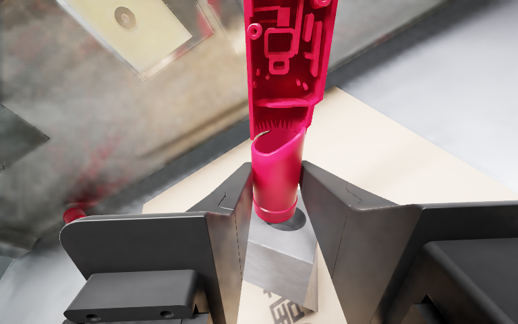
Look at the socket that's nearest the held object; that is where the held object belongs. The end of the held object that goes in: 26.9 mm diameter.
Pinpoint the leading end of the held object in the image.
[274, 206]
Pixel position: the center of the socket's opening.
[283, 215]
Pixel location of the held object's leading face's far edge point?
[276, 192]
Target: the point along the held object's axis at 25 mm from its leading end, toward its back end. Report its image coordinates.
[275, 175]
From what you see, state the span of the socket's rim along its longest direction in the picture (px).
45
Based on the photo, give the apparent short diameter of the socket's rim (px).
27
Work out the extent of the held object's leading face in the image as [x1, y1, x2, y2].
[253, 191, 295, 223]
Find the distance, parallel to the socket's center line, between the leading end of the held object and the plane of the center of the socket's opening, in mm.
6 mm
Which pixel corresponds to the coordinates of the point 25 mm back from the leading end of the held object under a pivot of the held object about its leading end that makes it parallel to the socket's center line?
[279, 170]
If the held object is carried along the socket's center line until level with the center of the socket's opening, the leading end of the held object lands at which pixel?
[273, 214]
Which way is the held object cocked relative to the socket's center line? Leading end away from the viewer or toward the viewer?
away
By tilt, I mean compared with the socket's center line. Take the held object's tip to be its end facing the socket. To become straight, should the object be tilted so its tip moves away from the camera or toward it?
It should be tilted so its tip moves toward the camera.
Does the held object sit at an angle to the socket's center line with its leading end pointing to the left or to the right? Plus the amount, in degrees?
3 degrees right
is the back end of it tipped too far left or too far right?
left
